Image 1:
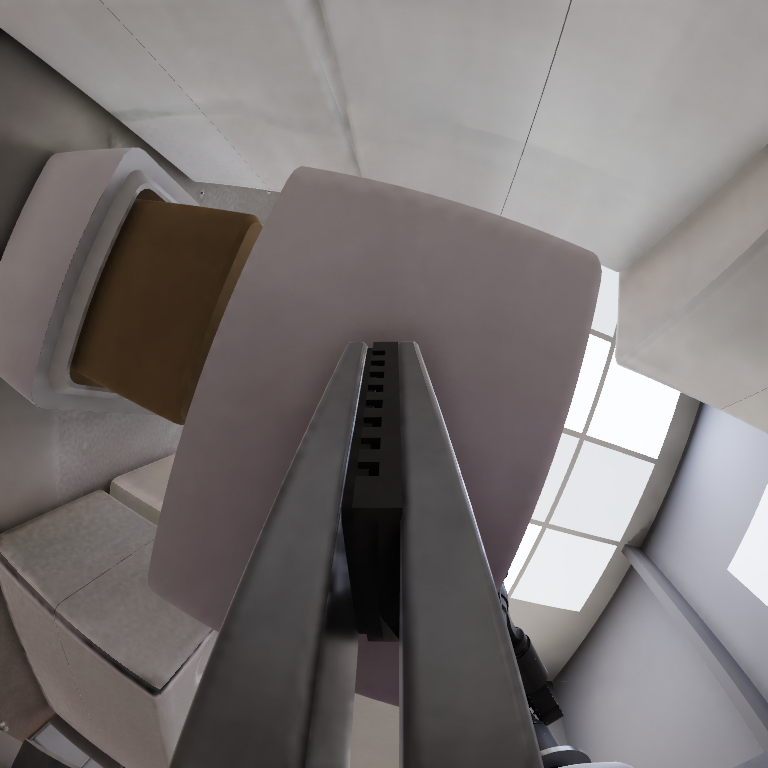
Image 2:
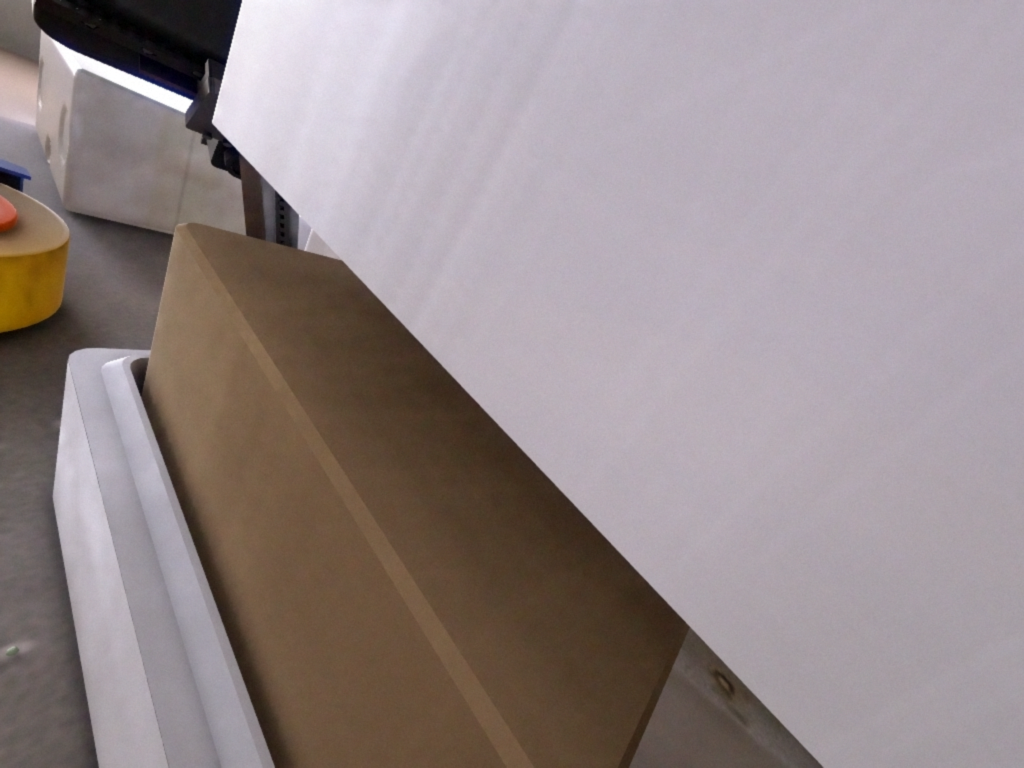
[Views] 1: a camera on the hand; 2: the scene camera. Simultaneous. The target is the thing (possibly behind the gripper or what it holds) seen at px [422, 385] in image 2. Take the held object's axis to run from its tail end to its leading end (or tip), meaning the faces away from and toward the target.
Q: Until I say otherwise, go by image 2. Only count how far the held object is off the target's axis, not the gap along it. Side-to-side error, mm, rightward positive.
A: 29.5 mm
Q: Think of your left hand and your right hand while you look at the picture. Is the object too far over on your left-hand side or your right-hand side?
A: It's too far over on the right-hand side.
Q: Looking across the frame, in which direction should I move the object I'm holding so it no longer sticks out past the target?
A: To the left.
